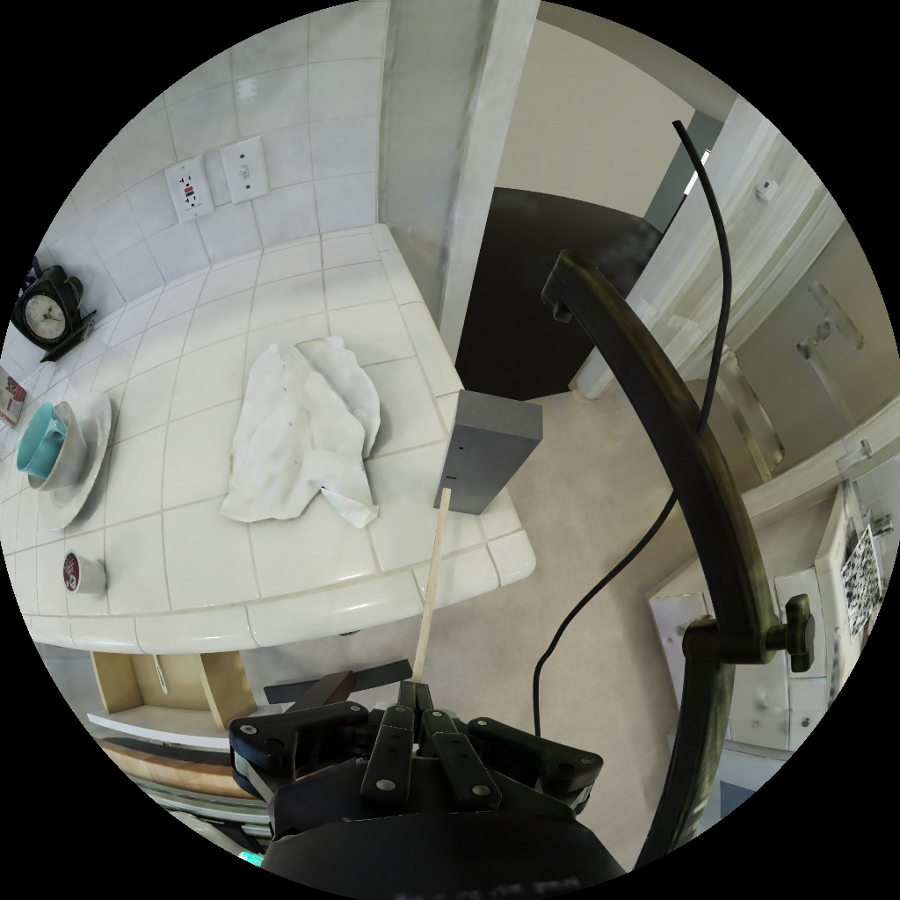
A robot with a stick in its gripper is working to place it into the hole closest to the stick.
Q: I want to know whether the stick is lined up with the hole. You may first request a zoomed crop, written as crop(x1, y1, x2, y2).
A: crop(400, 440, 510, 550)
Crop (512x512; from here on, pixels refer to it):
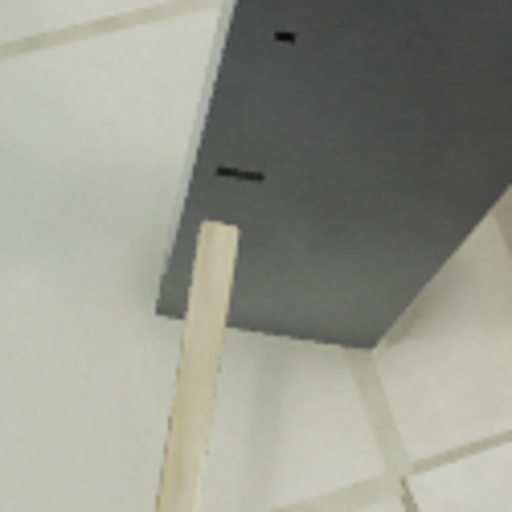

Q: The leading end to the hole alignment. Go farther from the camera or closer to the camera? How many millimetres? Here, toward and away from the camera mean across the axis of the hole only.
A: farther, 9.0 mm

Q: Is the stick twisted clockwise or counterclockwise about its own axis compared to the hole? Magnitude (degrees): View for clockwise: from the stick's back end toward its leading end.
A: Hard to tell from this view: probably between 46° clockwise and 2° counterclockwise. A closer look or another angle would help.

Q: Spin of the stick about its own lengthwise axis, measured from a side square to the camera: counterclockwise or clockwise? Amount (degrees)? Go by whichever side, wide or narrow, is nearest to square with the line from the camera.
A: Hard to tell from this view: somewhere between 51° clockwise and 4° clockwise. I'd look again from closer, or from another side.

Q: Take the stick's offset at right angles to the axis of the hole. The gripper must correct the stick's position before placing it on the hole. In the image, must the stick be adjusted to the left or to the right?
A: To the right

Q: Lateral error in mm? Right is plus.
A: -1.6 mm

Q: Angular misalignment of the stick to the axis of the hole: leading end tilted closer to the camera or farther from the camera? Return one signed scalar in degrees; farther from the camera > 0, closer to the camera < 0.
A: -1

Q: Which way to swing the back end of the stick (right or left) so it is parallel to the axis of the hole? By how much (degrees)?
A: right, 1°

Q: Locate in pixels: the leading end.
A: (220, 224)

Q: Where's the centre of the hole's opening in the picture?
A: (239, 174)

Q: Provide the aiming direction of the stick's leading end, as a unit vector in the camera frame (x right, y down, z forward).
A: [0.15, -0.89, 0.43]

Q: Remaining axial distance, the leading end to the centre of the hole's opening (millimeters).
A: 10.9 mm

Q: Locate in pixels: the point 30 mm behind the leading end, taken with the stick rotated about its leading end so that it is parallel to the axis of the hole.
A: (186, 448)

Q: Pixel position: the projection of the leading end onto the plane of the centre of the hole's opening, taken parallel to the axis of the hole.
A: (231, 148)
